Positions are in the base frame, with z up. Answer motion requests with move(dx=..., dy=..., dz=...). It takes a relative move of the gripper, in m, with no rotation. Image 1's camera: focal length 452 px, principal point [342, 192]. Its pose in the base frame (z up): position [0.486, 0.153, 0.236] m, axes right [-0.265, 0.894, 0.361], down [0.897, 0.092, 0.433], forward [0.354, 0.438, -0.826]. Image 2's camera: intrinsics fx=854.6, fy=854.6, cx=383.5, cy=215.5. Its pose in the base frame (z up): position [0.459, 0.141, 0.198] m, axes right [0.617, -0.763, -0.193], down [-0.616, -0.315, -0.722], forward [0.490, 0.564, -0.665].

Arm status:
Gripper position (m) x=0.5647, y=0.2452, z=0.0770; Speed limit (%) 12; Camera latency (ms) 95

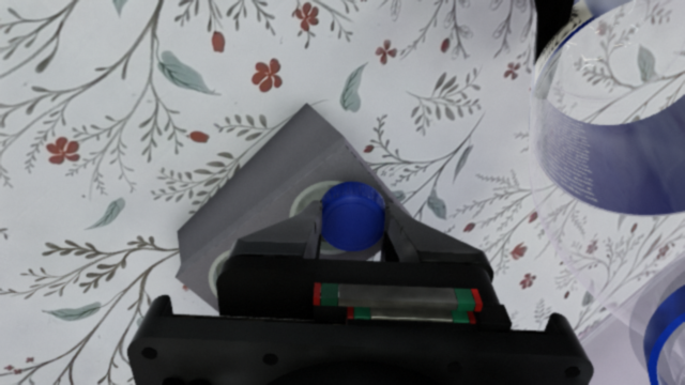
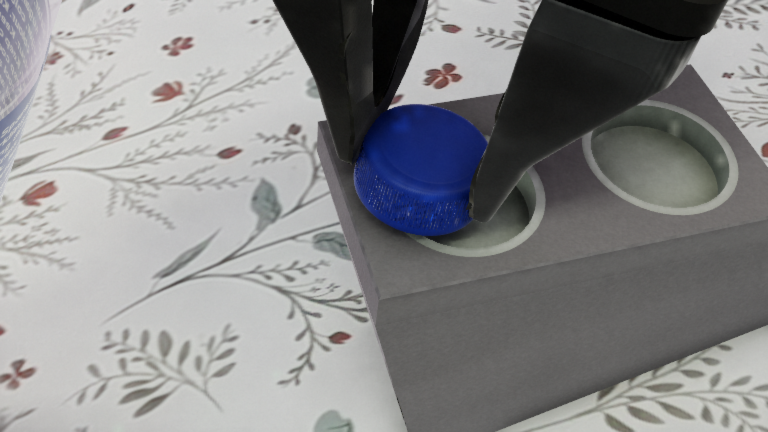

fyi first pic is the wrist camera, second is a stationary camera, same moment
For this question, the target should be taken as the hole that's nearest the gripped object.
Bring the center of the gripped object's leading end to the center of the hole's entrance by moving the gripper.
move(dx=0.0079, dy=-0.0062, dz=-0.0053)
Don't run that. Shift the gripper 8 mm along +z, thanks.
move(dx=0.0000, dy=0.0000, dz=0.0080)
